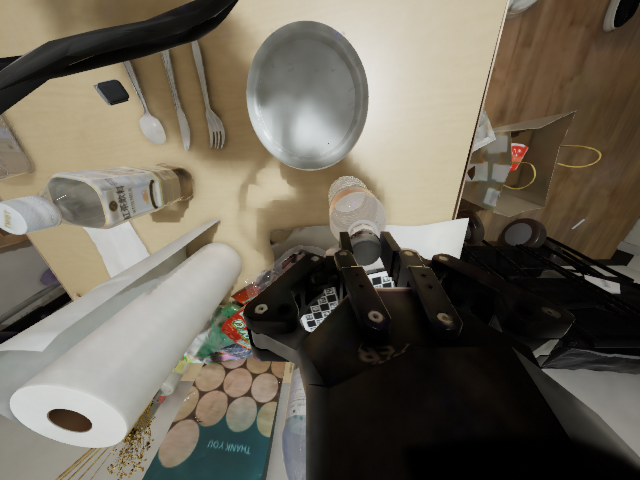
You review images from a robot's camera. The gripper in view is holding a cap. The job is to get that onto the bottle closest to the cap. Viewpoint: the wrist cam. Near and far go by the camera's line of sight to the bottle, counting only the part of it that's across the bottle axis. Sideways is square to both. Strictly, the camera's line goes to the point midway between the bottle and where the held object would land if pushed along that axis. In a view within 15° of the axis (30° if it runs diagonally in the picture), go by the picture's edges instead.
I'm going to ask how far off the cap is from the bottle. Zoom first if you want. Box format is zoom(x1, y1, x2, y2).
zoom(310, 180, 410, 280)
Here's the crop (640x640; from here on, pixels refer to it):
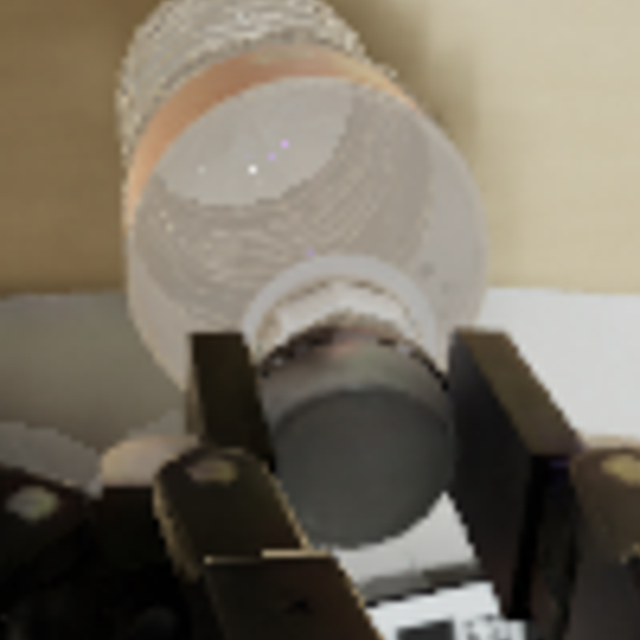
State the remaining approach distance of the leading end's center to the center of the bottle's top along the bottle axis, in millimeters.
19 mm
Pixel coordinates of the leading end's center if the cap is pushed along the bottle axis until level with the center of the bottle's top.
(319, 366)
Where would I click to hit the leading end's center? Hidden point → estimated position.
(340, 423)
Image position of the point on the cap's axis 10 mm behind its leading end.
(353, 463)
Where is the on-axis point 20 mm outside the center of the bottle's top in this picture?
(370, 438)
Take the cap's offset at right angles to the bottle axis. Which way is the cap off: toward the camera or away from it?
Toward the camera, 3 mm.
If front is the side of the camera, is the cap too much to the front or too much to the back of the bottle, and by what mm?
Too much to the front, 3 mm.
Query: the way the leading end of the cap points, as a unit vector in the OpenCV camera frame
[0.03, -0.49, 0.87]
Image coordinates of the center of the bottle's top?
(345, 376)
